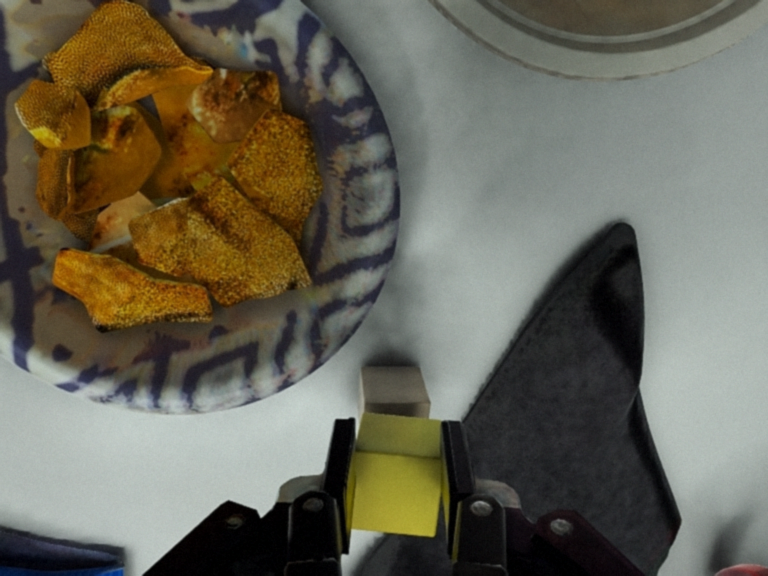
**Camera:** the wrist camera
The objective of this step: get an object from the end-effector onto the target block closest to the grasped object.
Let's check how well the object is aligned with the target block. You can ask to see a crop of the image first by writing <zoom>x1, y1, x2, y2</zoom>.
<zoom>300, 360, 510, 570</zoom>
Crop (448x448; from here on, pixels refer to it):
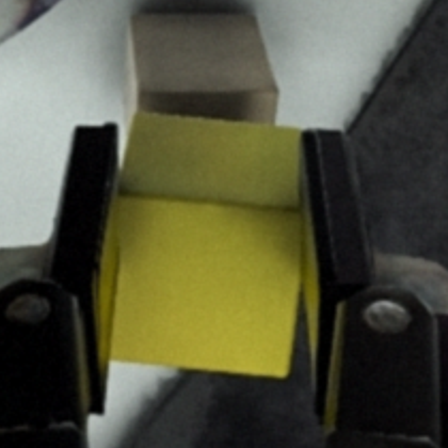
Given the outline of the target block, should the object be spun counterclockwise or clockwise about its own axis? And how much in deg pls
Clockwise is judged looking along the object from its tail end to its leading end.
Counterclockwise, 1.2 degrees
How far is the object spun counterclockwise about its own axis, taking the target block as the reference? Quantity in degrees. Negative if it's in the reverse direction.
-1.2
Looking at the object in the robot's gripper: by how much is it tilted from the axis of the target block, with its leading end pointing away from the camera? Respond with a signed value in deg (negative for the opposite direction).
10.7
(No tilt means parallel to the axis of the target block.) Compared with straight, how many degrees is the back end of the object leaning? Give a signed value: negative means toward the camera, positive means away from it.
-10.7°
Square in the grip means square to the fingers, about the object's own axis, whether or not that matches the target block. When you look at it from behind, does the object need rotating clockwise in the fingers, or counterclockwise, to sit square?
counterclockwise
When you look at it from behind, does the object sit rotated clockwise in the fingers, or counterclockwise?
clockwise
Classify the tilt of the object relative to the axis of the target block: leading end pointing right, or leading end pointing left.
Right
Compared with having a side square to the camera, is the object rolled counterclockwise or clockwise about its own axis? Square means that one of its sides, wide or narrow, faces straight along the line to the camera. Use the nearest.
Clockwise
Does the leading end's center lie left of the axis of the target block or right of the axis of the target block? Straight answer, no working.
Left
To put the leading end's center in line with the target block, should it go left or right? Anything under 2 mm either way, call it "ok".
ok
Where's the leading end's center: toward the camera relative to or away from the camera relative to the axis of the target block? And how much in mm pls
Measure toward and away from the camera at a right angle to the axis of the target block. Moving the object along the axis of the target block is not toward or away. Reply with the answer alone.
Toward, 2.1 mm
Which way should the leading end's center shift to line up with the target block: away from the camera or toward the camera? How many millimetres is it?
Away, 2.1 mm
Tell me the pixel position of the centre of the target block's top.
(204, 140)
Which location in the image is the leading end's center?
(209, 194)
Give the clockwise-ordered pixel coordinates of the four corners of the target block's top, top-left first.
(137, 90), (281, 90), (268, 187), (129, 189)
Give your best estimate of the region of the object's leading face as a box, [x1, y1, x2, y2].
[118, 109, 303, 277]
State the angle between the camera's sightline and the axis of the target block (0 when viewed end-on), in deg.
36.4 degrees
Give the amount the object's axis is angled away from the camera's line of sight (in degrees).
28.8 degrees
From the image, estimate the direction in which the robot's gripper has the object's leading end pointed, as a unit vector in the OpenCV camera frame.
[0.02, -0.23, 0.97]
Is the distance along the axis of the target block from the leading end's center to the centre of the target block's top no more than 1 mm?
No
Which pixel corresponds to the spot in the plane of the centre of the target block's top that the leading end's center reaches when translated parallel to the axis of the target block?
(194, 133)
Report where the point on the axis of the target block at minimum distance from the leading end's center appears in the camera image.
(220, 201)
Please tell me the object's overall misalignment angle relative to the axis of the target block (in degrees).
12.7 degrees
